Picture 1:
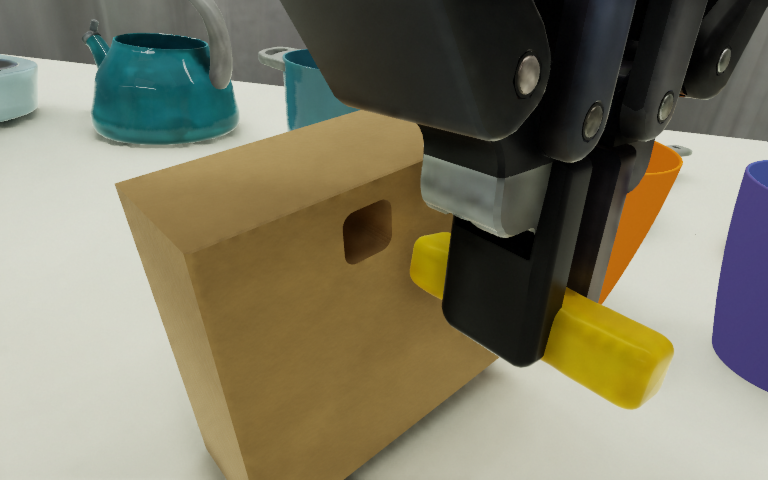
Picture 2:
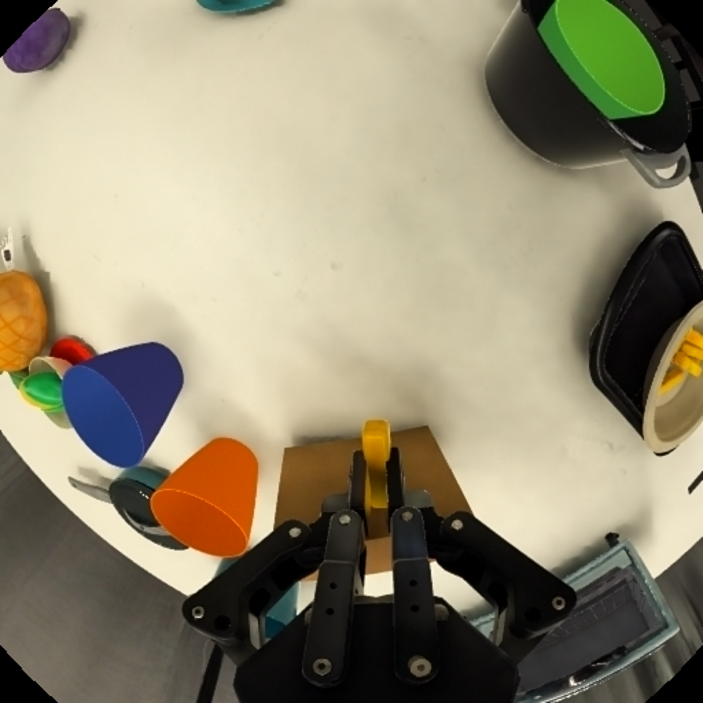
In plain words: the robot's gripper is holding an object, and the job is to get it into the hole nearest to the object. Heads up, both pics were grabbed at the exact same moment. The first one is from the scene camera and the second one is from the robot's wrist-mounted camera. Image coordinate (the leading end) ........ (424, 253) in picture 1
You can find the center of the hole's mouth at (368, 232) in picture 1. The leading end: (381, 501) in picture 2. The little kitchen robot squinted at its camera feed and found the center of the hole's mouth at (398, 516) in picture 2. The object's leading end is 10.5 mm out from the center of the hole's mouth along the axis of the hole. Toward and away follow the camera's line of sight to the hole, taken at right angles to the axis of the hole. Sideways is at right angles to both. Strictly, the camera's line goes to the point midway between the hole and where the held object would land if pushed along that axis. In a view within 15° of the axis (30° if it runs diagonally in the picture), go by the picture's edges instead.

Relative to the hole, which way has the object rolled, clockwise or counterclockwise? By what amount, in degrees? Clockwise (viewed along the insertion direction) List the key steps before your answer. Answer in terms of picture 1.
Across its leading end, its midline runs from (421, 275) to (428, 231)
Matched to the hole, that would run from (425, 273) to (424, 233)
So it's rolled about 14° clockwise
So: clockwise, 14°

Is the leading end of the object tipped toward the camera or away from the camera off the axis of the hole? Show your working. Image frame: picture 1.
Leading end at (424, 253)
50 mm back along its center line: (638, 368)
If it were straight, that would be at (637, 376)
The difference has a component of 2.7 px toward the camera
At about 1.32 px/mm, that's 2.7 / 1.32 = 2.0 mm
Its rear end leans asin(2.0 / 50) = 2° that way, so its leading end points away from the camera
So: away

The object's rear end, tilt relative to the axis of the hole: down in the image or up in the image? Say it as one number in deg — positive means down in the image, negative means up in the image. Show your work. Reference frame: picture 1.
Leading end at (424, 253)
50 mm back along its center line: (638, 368)
If it were straight, that would be at (637, 376)
The difference has a component of 7.2 px up in the image
At about 6.05 px/mm, that's 7.2 / 6.05 = 1.2 mm
Its rear end leans asin(1.2 / 50) = 1° that way, so its leading end points down in the image
So: -1

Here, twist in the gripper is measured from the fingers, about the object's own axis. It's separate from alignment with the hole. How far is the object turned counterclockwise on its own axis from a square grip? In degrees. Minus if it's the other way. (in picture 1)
-5

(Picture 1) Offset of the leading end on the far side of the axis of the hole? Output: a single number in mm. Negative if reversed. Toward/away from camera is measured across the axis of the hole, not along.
8.8

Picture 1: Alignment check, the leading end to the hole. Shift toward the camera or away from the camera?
toward

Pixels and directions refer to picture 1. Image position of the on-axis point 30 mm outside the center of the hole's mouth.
(467, 291)

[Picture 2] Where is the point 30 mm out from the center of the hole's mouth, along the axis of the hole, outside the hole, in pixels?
(396, 480)

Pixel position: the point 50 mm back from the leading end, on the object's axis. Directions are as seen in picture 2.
(375, 431)

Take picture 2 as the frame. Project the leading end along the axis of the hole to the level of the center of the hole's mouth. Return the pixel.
(382, 513)

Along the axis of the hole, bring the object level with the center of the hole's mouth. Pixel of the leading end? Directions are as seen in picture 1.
(394, 236)

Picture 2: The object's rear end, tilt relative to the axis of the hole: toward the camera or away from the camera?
toward
